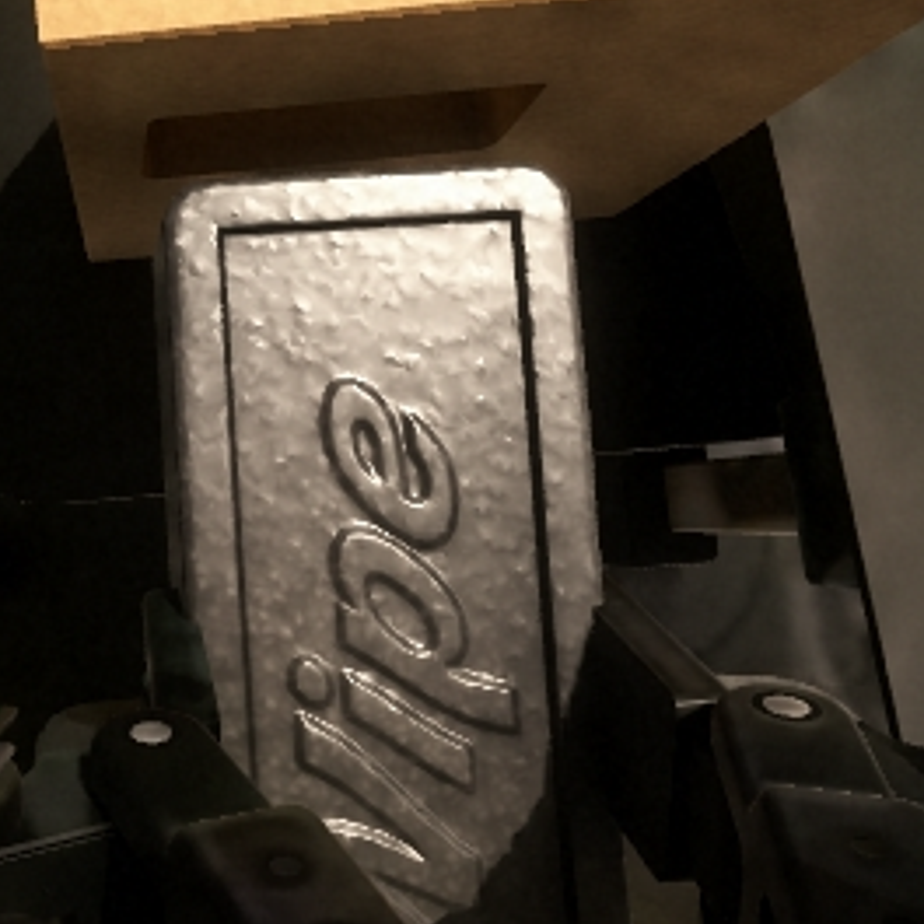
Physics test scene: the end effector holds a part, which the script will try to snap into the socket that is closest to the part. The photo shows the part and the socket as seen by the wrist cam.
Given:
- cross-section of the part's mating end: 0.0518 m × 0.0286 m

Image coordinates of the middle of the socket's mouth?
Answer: (329, 135)
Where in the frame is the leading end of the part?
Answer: (342, 189)
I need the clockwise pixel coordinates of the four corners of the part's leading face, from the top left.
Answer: (176, 170), (547, 148), (485, 206), (170, 224)
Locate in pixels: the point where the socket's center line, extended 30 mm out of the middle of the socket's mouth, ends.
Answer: (350, 349)
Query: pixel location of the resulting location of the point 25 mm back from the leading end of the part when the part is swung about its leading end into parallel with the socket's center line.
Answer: (360, 373)
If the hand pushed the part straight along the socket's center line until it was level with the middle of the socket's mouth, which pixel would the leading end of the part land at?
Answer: (336, 126)
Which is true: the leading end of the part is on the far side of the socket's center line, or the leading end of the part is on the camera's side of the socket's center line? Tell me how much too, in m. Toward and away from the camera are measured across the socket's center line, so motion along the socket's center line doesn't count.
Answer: 0.0039 m to the camera's side
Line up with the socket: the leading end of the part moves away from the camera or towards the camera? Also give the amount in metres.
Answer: 0.0039 m away
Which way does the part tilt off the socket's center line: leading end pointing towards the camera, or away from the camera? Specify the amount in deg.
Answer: 1° away
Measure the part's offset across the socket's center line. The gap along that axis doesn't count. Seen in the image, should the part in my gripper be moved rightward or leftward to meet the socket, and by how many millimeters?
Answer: Leftward, 1.0 mm
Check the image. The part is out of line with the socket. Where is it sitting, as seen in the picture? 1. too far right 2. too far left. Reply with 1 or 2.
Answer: 1
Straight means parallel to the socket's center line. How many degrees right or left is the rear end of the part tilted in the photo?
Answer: 2° left.
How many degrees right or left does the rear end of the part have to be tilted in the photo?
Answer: 2° right.
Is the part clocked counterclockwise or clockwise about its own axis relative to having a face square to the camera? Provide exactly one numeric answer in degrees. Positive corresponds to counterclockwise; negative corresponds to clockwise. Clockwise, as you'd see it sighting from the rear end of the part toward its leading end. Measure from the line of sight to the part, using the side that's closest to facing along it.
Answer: -10
